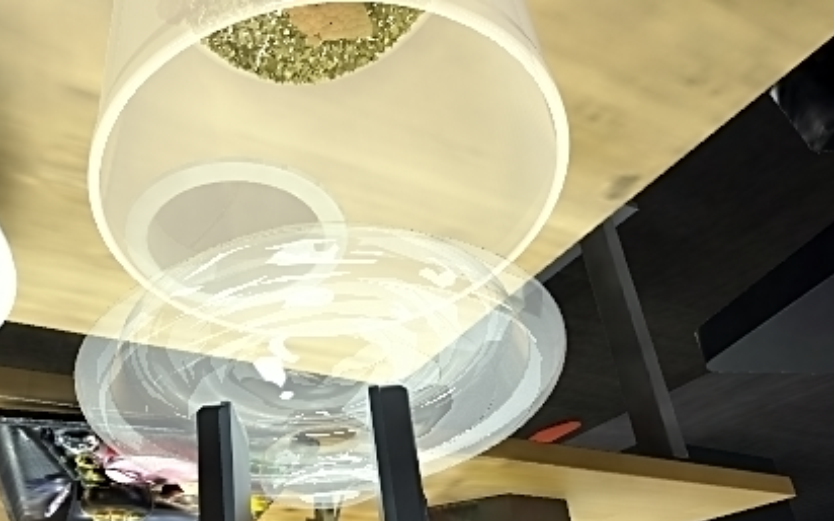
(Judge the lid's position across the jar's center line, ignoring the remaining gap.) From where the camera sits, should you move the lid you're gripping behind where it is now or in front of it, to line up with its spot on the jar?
In front
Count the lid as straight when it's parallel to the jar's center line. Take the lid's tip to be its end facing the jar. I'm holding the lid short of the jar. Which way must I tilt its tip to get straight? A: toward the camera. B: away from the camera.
A
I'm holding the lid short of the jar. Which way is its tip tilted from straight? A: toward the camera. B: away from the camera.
B
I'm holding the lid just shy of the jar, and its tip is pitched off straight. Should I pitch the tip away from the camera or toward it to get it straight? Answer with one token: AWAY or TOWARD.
TOWARD
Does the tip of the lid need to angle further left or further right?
Further right
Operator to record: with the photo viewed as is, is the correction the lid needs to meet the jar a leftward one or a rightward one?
Rightward
